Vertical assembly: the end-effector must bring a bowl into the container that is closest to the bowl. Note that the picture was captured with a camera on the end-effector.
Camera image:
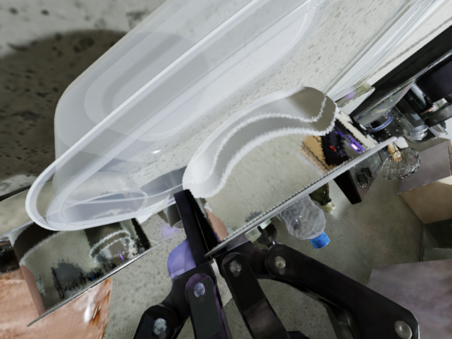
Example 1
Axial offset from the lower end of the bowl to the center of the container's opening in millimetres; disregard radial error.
6 mm
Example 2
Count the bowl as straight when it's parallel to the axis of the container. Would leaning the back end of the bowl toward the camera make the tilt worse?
Yes
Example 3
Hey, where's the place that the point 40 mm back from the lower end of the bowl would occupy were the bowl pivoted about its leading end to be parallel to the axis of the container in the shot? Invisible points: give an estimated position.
(286, 200)
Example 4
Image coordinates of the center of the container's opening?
(260, 126)
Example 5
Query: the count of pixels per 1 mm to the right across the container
1.7
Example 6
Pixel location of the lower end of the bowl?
(249, 146)
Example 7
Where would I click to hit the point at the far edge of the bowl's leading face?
(262, 160)
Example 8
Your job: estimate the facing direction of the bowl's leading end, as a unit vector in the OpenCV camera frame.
[-0.51, -0.80, 0.32]
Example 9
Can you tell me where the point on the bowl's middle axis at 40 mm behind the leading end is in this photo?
(288, 200)
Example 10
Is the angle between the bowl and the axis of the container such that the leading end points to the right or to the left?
Left
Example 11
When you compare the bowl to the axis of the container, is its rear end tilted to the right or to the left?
Right
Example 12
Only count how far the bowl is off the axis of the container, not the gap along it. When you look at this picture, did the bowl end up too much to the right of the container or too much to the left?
left
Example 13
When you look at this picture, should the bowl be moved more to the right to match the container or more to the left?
right
